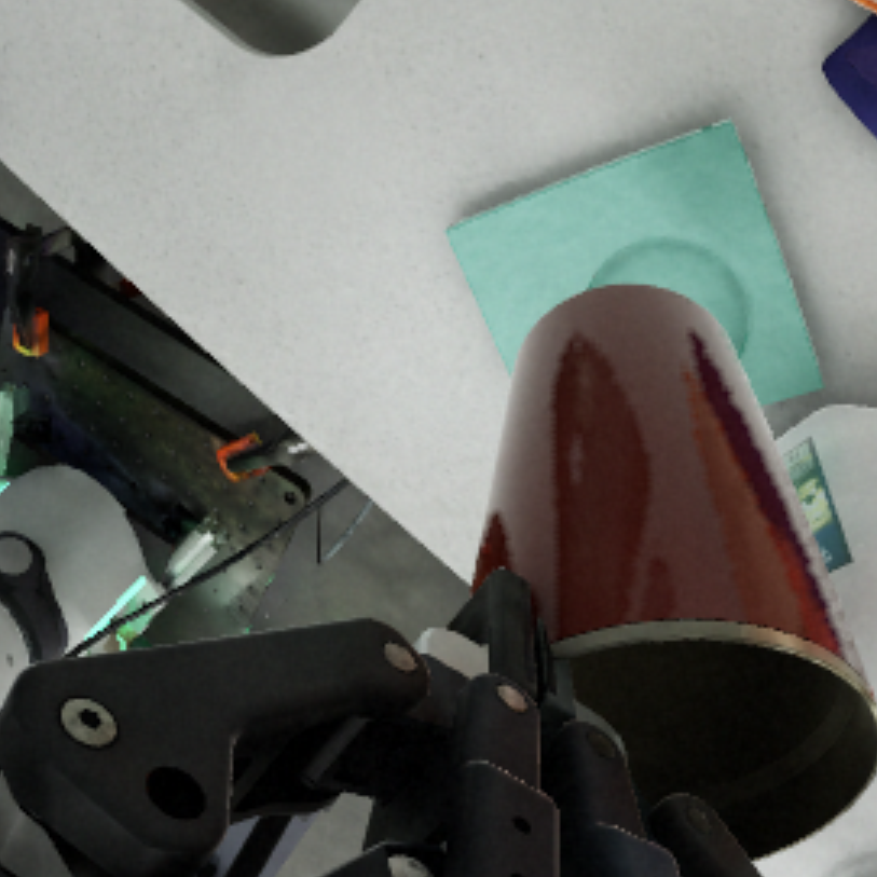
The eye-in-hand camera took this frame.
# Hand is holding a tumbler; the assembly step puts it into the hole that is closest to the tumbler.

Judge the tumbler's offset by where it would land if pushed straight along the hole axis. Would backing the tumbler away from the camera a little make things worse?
No
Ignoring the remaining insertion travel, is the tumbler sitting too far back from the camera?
No.
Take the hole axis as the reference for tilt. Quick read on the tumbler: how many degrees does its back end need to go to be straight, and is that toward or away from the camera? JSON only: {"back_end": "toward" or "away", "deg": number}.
{"back_end": "toward", "deg": 9.9}
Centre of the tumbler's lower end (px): [625, 380]
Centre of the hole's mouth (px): [665, 319]
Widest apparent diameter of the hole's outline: 167 px
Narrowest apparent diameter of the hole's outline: 158 px
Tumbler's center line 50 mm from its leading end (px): [637, 485]
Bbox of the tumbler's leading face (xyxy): [513, 280, 735, 468]
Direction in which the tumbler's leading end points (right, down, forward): [0.05, -0.66, 0.75]
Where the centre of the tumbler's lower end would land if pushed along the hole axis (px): [663, 273]
